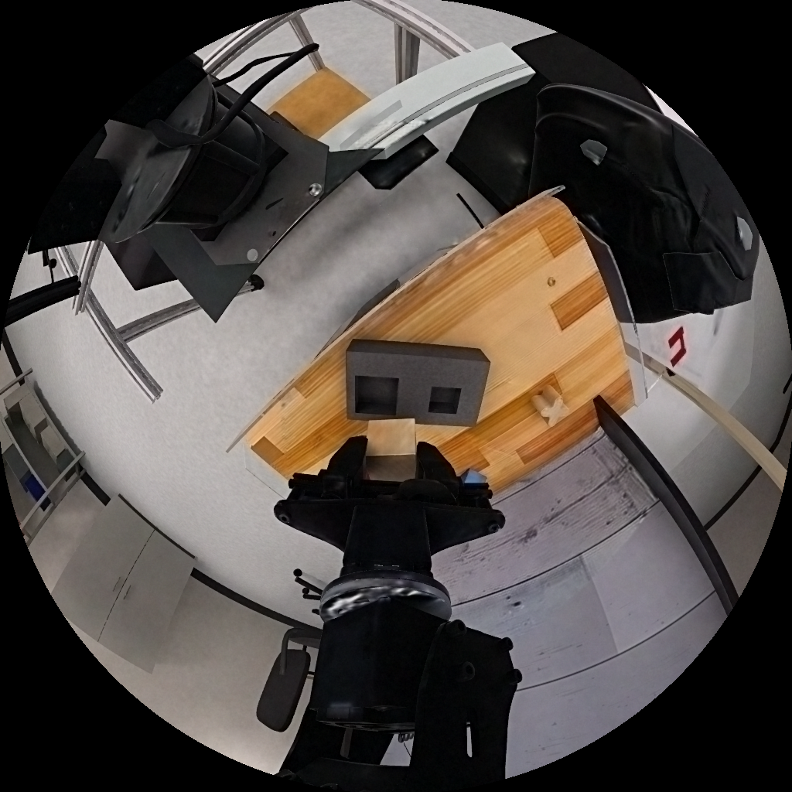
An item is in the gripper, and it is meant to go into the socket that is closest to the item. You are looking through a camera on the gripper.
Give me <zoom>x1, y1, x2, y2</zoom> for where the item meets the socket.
<zoom>330, 320, 490, 480</zoom>
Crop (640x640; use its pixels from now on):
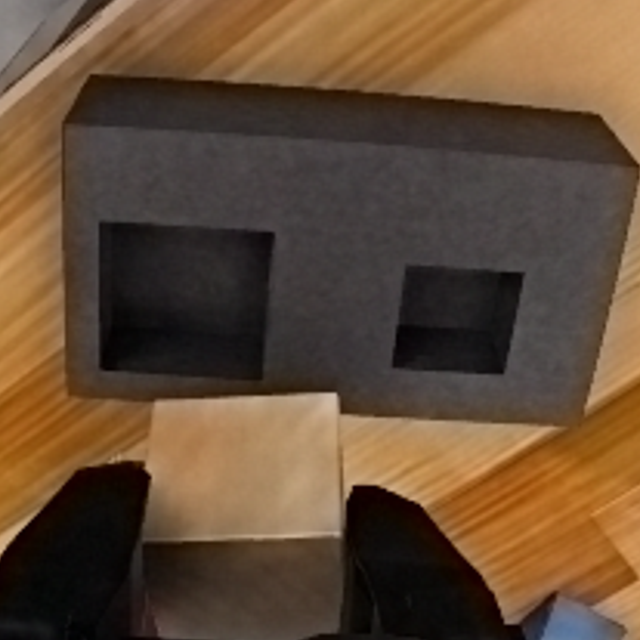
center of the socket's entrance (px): (183, 303)
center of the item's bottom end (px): (254, 458)
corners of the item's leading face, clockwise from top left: (153, 398), (338, 389), (345, 512), (180, 518)
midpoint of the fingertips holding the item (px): (246, 532)
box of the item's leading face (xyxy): [153, 389, 345, 518]
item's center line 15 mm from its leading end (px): (250, 527)
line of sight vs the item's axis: 46°
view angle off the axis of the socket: 29°
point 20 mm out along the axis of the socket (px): (174, 358)
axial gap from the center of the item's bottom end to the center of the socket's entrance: 35 mm
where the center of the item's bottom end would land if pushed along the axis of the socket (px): (258, 350)

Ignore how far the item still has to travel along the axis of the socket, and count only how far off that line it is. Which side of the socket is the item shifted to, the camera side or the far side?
The far side, 9 mm.

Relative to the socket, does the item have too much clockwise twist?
No.

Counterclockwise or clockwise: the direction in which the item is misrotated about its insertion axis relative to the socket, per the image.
counterclockwise

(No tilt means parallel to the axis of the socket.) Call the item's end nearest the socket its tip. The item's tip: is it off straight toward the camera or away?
Toward, by 10°.

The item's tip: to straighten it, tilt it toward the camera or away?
Away, by 10°.

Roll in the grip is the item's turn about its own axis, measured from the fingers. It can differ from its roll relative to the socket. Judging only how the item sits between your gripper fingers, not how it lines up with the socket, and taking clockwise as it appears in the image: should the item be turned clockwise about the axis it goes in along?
Yes
